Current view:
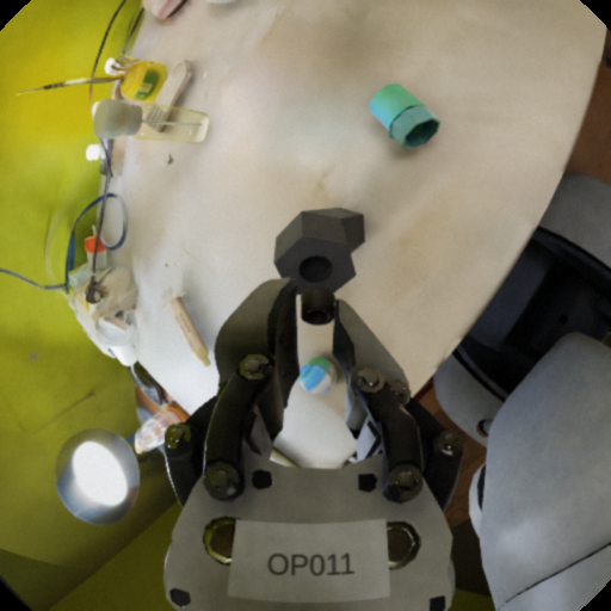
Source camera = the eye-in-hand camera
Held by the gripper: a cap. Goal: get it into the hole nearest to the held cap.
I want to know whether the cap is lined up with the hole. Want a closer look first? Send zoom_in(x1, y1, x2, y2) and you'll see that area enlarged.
zoom_in(240, 240, 360, 360)
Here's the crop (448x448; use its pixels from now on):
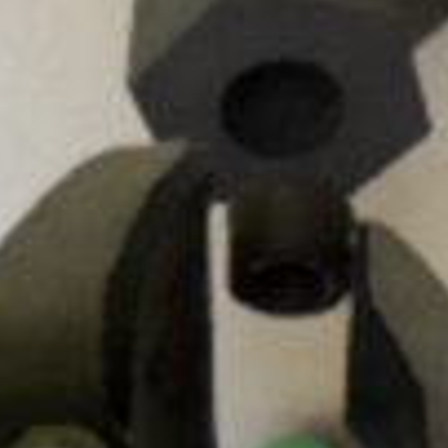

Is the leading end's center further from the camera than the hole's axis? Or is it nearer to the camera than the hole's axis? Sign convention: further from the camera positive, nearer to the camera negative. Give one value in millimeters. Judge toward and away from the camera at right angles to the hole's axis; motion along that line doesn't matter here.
5.0

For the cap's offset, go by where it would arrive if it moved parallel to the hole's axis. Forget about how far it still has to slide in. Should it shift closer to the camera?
Yes

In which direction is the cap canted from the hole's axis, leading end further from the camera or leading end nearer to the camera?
nearer

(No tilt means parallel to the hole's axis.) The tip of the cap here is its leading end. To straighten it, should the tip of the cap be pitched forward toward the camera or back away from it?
The tip should be pitched back away from the camera.

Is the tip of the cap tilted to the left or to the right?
The tip is tilted to the right.

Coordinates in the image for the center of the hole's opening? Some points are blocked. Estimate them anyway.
[283, 111]

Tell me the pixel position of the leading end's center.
[289, 214]

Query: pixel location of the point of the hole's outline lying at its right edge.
[347, 105]

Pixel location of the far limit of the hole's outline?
[287, 159]

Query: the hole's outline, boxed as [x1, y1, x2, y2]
[219, 59, 346, 159]

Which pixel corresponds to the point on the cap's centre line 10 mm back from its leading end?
[288, 279]

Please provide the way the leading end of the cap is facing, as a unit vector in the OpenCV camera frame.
[0.05, -0.80, 0.60]

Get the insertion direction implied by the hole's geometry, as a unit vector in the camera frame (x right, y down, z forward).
[-0.03, -0.71, 0.70]

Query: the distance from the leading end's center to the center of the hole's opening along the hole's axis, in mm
14.8

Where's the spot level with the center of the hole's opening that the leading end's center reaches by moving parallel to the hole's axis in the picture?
[283, 140]

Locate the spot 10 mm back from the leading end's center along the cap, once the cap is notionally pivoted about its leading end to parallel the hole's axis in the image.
[294, 272]

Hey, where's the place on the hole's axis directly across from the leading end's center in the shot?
[290, 185]
